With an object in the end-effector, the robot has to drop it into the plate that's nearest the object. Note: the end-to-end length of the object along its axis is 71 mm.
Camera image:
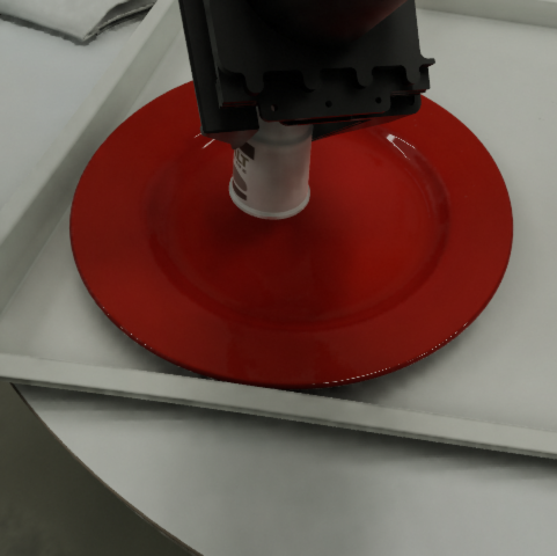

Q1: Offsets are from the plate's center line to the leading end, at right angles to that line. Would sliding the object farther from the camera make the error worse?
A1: No
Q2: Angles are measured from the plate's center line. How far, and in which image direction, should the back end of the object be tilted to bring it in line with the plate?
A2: 6.7° to the left
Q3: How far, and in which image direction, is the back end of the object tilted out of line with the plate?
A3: 6.7° to the right
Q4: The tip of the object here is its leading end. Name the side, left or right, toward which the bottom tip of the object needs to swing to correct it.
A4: right
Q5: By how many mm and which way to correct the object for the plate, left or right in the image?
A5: 20.8 mm right
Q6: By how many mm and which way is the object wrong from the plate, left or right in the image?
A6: 20.8 mm left
